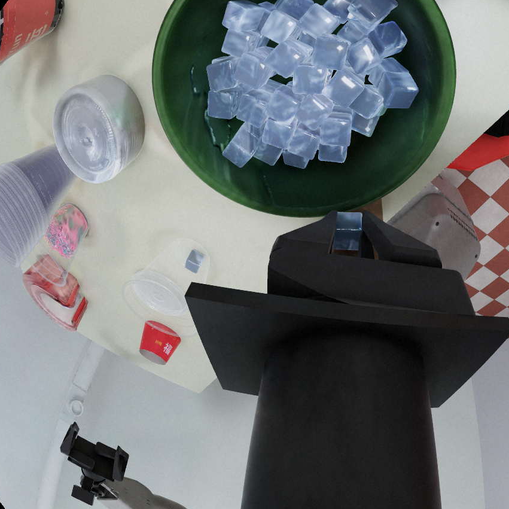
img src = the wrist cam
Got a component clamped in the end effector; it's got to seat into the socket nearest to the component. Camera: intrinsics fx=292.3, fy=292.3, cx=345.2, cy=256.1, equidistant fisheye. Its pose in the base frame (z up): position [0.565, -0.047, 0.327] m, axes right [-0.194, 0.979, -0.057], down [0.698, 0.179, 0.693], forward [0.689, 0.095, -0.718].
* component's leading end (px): [347, 241]
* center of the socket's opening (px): [347, 243]
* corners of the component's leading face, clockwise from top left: [334, 231], [362, 232], [361, 251], [332, 250]
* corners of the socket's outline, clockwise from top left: [334, 233], [362, 234], [362, 254], [331, 252]
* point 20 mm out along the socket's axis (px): [348, 218]
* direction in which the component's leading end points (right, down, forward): [0.00, 0.66, 0.75]
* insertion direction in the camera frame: [-0.03, 0.72, 0.70]
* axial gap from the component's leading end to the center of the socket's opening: 2.0 mm
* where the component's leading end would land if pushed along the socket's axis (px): [347, 243]
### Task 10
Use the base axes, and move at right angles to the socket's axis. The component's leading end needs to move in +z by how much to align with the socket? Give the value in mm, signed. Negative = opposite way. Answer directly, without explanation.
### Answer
-0.2
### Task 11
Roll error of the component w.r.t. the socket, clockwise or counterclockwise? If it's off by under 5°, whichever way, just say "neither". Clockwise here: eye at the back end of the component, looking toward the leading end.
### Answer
neither
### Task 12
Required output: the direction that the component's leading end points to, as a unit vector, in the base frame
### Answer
[0.98, 0.19, -0.08]
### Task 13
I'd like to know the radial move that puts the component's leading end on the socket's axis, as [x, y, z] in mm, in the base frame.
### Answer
[0.0, 0.0, -0.2]
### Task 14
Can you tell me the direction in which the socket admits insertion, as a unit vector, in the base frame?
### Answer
[0.99, 0.17, 0.00]
